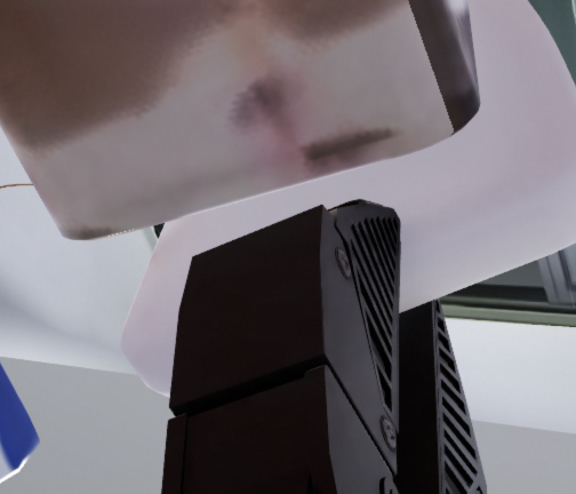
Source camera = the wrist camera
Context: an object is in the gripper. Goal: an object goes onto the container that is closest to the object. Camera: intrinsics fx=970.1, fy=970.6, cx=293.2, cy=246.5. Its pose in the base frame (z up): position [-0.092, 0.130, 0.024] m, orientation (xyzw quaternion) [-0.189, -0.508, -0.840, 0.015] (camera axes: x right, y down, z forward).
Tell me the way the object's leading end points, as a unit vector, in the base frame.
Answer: [0.13, -0.04, -0.99]
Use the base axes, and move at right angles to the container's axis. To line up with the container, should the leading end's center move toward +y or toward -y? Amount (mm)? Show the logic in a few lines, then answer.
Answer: Move to the right ≈ -1.5 mm, along [-0.96, 0.27, 0.00]
Move further from the camera ≈ 7.1 mm, along [0.27, 0.96, 0.00]
y: -1.5 × 0.27 + 7.1 × 0.96 = 6.4 mm
So: 6.4 mm +y
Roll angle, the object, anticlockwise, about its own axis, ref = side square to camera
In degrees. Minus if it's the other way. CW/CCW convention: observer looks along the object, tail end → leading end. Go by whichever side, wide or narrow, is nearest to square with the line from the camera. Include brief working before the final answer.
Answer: Across its leading end, its midline runs from x=168, y=191 to x=478, y=49
Square to the camera, that would run from x=164, y=205 to x=470, y=39
So it's rolled about 13° anticlockwise
So: 13
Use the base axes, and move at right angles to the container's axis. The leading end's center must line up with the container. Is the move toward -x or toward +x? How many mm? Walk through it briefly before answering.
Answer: Move to the right ≈ -1.5 mm, along [-0.96, 0.27, 0.00]
Move further from the camera ≈ 7.1 mm, along [0.27, 0.96, 0.00]
x: -1.5 × -0.96 + 7.1 × 0.27 = 3.4 mm
So: 3.4 mm +x
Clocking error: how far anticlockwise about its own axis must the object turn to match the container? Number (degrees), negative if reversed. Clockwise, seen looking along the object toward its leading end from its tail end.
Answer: 3
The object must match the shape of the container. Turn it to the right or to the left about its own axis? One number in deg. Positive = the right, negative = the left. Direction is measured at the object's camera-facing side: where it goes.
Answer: -3
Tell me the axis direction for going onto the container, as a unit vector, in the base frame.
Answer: [0.00, 0.00, -1.00]
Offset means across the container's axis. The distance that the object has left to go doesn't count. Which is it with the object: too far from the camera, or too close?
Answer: Too close to the camera, 7.1 mm.
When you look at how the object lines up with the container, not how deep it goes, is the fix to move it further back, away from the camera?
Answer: Yes
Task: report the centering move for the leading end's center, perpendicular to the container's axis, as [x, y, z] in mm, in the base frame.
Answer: [3.4, 6.4, 0.0]
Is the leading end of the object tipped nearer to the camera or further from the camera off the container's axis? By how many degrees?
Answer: 0 degrees
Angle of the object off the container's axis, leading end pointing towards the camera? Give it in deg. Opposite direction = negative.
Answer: 0
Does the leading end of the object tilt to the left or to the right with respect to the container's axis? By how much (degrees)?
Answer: 8 degrees left
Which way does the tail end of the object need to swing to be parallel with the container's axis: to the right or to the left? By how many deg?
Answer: 8 degrees left
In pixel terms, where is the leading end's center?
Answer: x=315, y=123
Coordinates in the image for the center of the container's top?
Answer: x=296, y=86
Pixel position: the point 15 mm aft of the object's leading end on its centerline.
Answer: x=338, y=167
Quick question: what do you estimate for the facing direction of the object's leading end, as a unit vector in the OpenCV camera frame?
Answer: [-0.46, -0.79, -0.41]
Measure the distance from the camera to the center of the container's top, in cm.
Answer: 28.2 cm
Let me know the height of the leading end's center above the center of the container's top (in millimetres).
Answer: 10.1
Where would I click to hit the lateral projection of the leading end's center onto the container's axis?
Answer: x=307, y=118
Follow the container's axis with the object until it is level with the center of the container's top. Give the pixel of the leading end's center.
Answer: x=303, y=91
